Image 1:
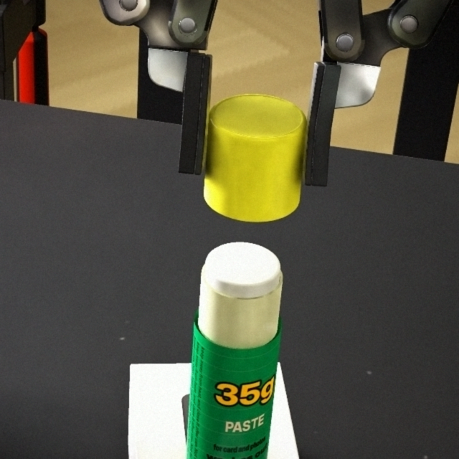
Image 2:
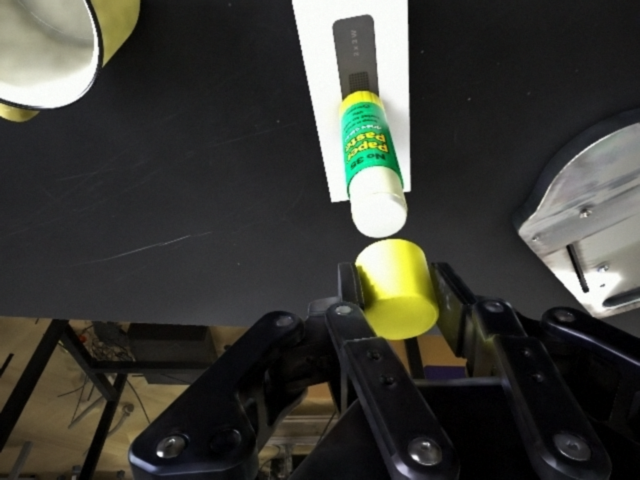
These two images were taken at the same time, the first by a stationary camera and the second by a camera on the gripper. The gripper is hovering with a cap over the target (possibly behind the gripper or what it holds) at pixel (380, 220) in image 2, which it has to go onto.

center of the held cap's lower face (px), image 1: x=251, y=196
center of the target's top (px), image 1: x=243, y=262
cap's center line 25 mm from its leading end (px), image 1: x=257, y=126
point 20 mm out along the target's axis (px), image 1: x=247, y=212
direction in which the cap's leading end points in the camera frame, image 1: [-0.06, 0.84, 0.54]
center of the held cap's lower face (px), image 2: x=390, y=264
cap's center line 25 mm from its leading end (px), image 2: x=398, y=310
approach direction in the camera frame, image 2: [-0.01, -0.70, 0.71]
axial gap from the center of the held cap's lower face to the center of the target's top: 2.7 cm
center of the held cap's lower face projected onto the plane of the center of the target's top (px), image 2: x=382, y=222
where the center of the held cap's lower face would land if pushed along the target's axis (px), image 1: x=245, y=265

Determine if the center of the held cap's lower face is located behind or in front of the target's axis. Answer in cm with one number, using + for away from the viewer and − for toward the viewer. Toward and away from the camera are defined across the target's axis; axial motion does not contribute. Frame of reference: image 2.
0.2

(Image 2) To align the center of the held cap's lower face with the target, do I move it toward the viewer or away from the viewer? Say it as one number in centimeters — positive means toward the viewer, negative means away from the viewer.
0.2

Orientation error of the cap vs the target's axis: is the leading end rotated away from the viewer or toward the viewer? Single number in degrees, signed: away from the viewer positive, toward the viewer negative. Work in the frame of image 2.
1
